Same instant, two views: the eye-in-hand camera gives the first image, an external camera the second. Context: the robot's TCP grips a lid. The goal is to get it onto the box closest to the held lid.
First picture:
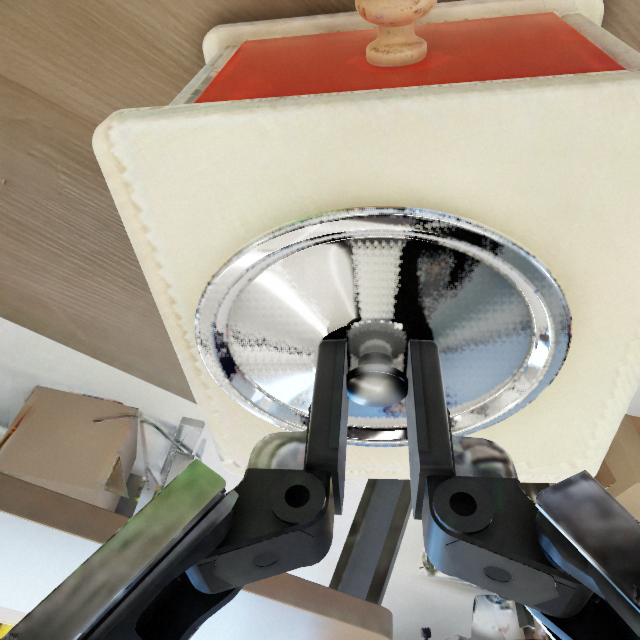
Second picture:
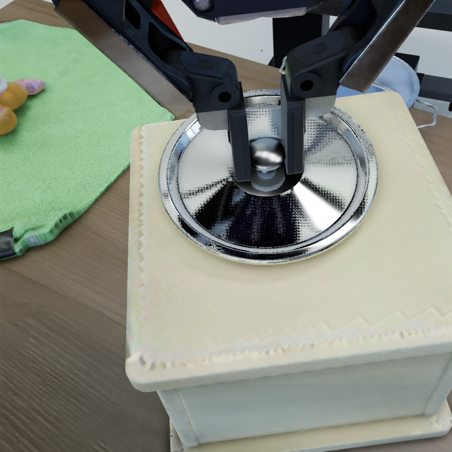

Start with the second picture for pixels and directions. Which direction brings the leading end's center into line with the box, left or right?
Right
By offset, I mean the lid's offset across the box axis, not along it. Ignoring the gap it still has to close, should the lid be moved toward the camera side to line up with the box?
Yes
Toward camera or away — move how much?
11.7 mm toward the camera.
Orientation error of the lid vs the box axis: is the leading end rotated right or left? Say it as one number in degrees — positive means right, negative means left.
-1
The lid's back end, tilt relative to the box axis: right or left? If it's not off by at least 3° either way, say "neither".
neither
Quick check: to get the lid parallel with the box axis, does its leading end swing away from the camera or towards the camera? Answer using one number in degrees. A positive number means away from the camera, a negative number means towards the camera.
-7
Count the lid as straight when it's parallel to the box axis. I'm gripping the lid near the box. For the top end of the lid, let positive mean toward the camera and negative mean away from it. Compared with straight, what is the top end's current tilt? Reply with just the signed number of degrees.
7
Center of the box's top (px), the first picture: [400, 350]
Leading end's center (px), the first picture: [375, 350]
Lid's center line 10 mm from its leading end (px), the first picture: [375, 380]
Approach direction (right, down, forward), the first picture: [0.09, -0.66, 0.74]
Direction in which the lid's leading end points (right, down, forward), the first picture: [0.07, -0.75, 0.66]
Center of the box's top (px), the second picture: [287, 208]
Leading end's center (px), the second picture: [266, 171]
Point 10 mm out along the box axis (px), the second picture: [287, 193]
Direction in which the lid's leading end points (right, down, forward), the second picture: [0.08, 0.54, 0.84]
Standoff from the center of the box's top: 1.29 cm
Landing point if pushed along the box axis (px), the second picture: [267, 190]
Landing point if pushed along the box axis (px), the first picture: [376, 319]
